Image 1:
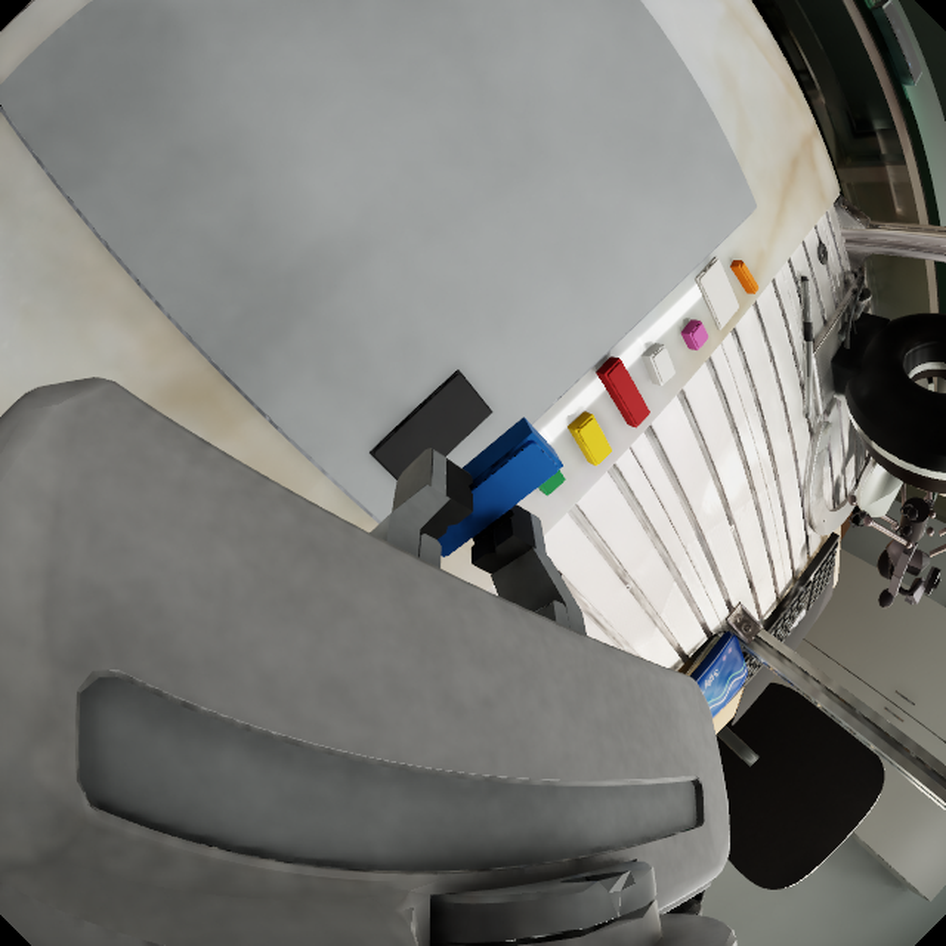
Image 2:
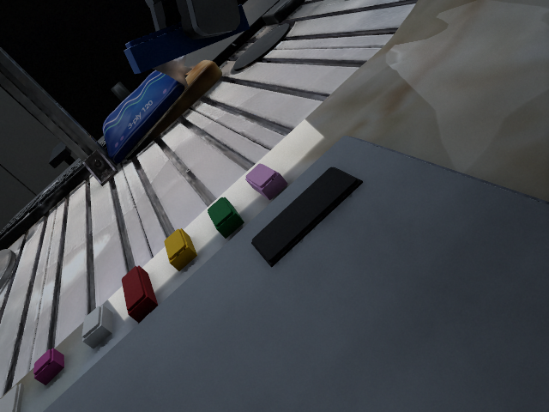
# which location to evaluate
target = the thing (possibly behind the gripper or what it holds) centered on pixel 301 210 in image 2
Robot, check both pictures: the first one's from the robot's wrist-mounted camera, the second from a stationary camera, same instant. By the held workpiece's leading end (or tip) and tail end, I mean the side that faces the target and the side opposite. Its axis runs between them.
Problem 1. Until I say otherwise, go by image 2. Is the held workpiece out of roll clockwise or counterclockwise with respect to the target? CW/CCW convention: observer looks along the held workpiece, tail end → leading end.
counterclockwise
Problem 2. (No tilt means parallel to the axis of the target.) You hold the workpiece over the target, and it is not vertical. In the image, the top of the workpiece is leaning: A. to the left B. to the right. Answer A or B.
B
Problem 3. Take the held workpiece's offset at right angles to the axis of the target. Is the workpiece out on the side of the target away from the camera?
No
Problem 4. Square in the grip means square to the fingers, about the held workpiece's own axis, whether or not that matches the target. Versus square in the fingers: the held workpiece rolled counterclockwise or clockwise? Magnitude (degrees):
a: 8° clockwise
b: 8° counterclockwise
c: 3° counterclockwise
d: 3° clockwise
a
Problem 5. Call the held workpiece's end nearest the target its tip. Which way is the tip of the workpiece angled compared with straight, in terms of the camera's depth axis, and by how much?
Toward the camera, 5°
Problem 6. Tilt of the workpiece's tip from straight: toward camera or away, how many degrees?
Toward, 5°
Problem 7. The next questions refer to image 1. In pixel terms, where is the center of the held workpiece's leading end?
[479, 482]
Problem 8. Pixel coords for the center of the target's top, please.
[434, 432]
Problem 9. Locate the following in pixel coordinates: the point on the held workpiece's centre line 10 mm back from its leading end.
[485, 501]
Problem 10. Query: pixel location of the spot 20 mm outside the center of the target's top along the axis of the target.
[445, 442]
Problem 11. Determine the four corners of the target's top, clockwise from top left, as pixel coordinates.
[372, 454], [459, 372], [492, 412], [409, 491]
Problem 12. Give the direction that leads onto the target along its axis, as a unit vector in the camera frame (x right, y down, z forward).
[-0.37, -0.33, 0.87]
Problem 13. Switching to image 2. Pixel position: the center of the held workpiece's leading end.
[192, 51]
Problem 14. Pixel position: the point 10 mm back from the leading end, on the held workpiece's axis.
[182, 26]
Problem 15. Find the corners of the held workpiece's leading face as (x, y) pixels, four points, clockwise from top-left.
[134, 74], [236, 32], [250, 28], [140, 72]
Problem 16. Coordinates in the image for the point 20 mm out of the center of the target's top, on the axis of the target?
[280, 184]
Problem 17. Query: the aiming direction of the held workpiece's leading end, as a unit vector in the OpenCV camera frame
[0.34, 0.86, 0.38]
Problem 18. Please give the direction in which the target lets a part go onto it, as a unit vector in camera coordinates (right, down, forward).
[0.58, 0.67, 0.46]
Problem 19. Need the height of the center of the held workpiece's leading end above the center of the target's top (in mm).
100 mm
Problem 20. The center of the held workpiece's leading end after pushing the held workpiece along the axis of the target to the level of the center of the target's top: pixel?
[323, 215]
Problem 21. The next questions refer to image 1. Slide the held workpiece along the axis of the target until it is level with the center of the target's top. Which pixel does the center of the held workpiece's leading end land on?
[405, 415]
